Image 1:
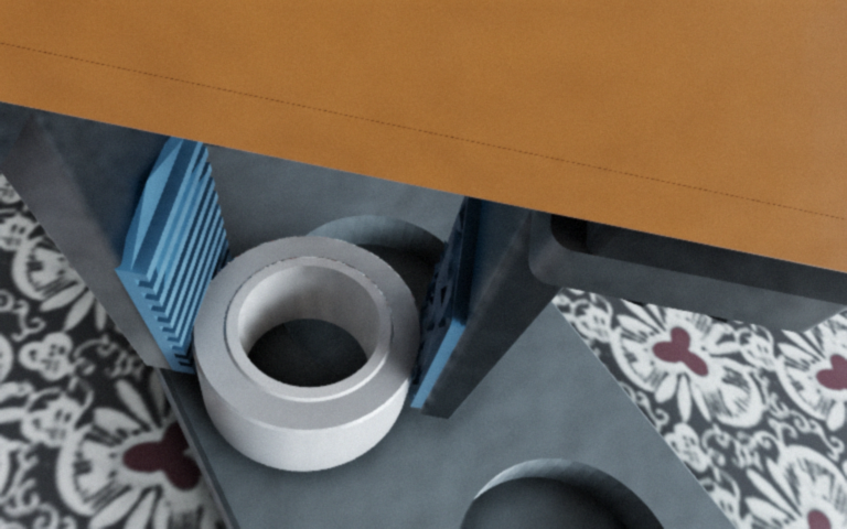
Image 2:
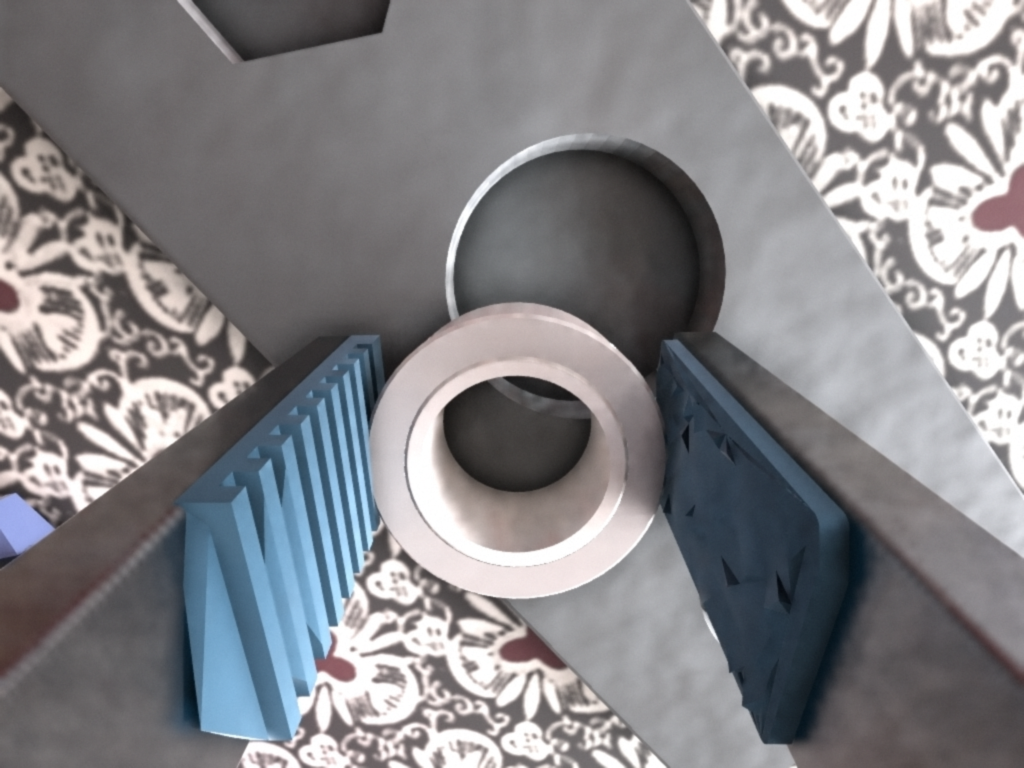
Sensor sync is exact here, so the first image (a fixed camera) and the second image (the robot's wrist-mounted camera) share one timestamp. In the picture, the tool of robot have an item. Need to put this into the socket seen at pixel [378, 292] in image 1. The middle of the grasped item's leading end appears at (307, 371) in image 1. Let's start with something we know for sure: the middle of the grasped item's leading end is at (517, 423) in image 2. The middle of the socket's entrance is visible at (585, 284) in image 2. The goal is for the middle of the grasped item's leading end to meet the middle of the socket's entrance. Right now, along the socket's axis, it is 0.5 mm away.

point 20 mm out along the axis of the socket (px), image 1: (392, 236)
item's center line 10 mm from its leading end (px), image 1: (309, 347)
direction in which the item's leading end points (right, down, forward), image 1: [-0.17, 0.58, 0.79]
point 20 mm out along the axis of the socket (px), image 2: (609, 292)
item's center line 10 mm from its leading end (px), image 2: (516, 444)
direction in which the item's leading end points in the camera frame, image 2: [0.02, -0.23, 0.97]
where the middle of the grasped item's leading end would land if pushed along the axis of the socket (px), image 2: (517, 422)
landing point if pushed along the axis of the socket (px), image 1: (307, 373)

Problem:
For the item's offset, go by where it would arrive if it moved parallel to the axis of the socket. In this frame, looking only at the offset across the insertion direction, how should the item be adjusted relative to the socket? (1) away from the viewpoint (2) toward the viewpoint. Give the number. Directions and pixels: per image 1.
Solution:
1

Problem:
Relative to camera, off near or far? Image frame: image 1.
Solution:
Near

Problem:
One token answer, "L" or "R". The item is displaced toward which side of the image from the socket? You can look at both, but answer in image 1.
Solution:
L

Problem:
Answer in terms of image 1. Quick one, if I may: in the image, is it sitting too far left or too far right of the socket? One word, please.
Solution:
left
